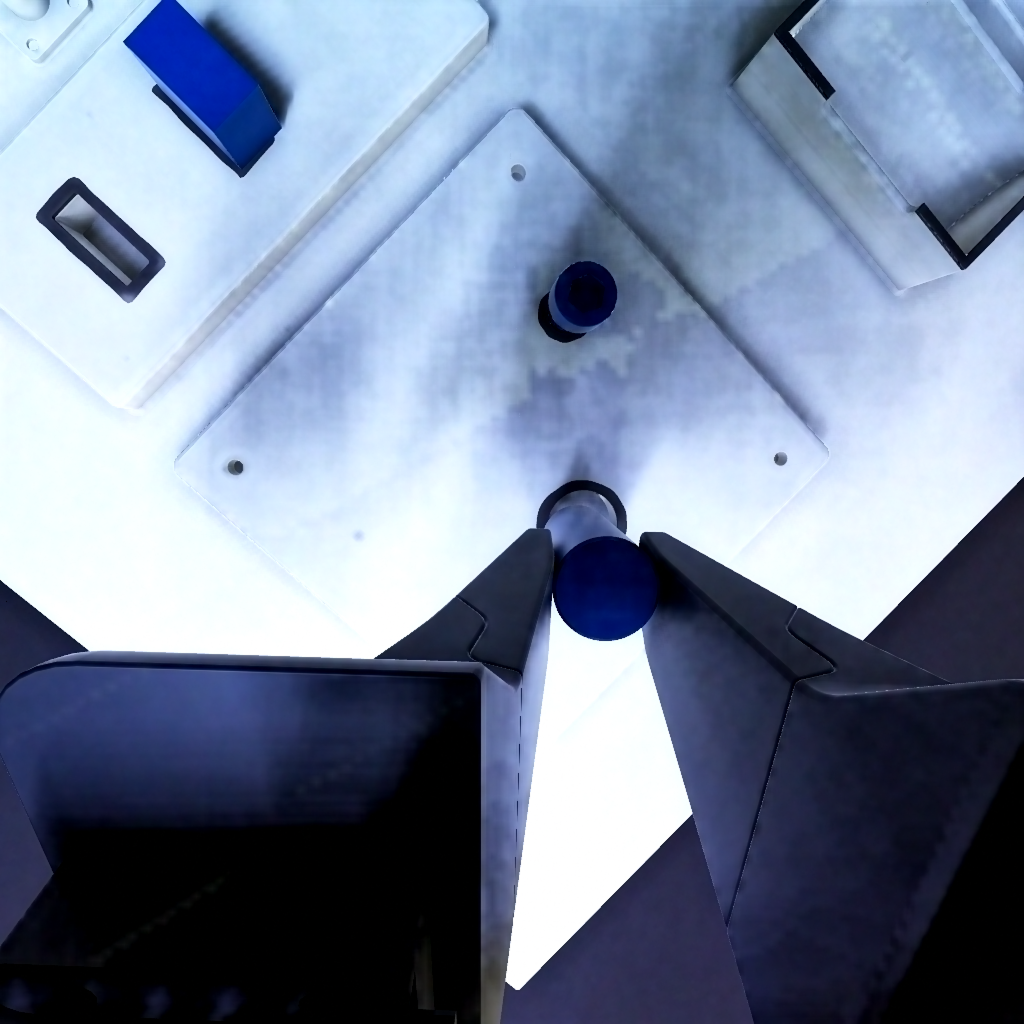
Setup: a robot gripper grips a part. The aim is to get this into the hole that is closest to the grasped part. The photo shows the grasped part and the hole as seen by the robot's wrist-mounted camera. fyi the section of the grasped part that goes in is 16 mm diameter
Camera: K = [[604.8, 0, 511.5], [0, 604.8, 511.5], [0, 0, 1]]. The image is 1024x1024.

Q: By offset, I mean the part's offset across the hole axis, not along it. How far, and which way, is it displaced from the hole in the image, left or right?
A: 2.5 mm left

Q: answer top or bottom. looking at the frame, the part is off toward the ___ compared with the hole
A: bottom

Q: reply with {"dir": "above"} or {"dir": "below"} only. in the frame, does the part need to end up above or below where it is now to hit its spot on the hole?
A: {"dir": "above"}

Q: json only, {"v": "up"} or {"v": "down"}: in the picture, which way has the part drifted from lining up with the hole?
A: {"v": "down"}

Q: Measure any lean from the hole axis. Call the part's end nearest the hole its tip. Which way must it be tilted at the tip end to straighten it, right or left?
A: left
